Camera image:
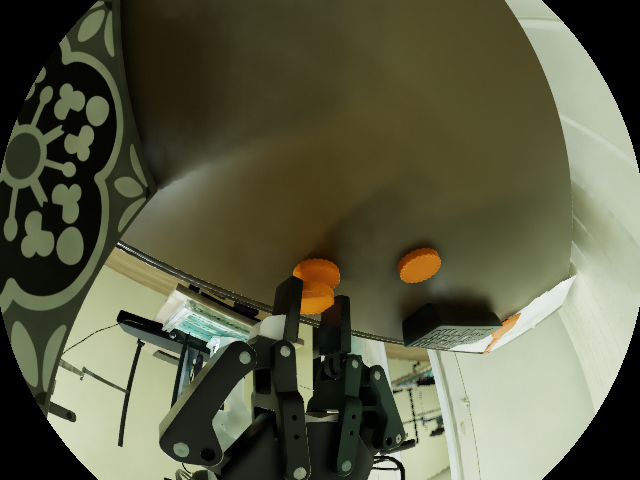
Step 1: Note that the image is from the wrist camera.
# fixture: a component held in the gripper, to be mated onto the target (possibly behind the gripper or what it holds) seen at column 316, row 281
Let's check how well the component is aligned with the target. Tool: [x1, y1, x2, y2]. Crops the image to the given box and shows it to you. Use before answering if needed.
[260, 200, 370, 310]
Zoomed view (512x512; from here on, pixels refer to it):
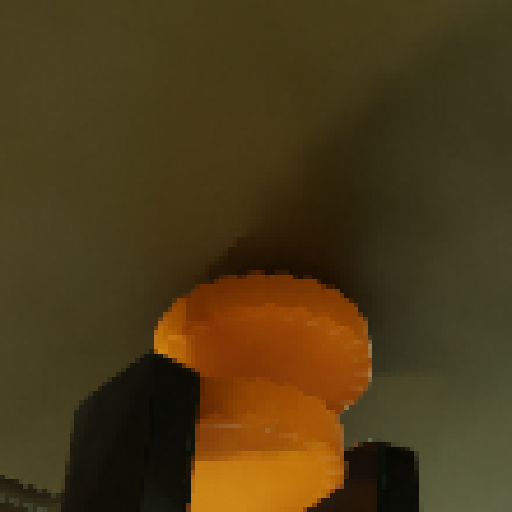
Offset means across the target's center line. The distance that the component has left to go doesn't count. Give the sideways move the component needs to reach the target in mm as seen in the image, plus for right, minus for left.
+5.4 mm
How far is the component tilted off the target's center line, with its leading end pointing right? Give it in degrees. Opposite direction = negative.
0
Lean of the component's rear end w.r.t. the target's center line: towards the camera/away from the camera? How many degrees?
1 degree away
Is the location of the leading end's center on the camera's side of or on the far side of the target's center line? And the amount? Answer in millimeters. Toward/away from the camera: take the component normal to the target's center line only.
1.9 mm to the camera's side
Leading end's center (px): (226, 439)
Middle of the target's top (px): (263, 377)
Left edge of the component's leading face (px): (110, 439)
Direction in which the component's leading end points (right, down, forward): [-0.03, -0.70, 0.71]
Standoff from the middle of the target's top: 11.9 mm
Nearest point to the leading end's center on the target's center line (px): (265, 446)
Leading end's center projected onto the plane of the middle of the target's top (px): (226, 370)
